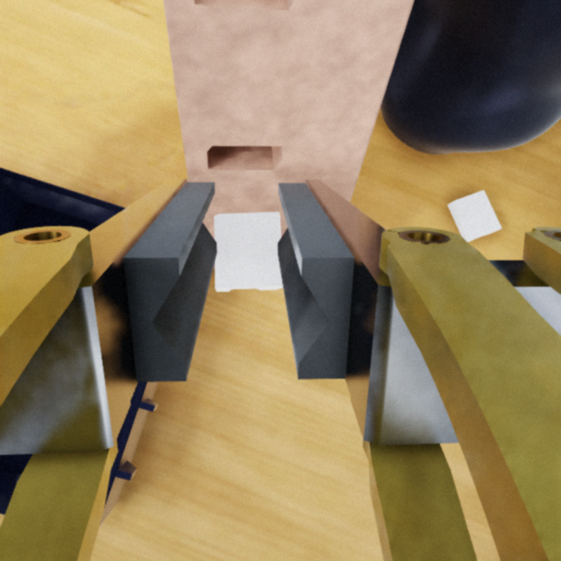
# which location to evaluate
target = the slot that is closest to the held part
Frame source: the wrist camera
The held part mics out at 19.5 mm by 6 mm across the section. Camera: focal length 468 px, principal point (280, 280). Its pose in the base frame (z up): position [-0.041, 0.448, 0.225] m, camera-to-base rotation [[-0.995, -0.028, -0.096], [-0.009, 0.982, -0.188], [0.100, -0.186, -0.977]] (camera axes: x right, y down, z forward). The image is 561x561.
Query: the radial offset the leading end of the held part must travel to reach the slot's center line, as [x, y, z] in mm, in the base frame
[-0.2, -0.1, 0.2]

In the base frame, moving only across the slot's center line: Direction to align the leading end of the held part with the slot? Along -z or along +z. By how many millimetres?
+z, 0.2 mm

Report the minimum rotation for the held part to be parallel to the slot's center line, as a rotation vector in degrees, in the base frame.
[17, 1, 0]

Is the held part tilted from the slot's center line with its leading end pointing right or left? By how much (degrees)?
Right, 1°

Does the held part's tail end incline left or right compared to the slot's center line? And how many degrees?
Left, 1°

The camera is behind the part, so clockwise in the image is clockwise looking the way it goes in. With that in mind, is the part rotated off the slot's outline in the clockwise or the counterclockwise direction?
It's rotated off in the counterclockwise direction.

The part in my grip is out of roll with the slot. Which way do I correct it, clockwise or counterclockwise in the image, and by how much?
Clockwise, by 4°.

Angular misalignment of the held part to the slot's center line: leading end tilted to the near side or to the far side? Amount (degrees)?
Near side, 17°

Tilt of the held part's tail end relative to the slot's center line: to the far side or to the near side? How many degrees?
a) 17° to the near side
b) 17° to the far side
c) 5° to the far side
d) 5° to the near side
b

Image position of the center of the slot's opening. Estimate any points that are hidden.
(245, 158)

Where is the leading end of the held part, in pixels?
(247, 216)

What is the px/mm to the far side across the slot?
2.2

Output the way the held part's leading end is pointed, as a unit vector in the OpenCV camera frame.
[-0.04, -0.98, 0.21]

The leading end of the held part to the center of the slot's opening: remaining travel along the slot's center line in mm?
23.3 mm

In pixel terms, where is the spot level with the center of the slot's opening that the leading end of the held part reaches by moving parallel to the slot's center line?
(244, 158)
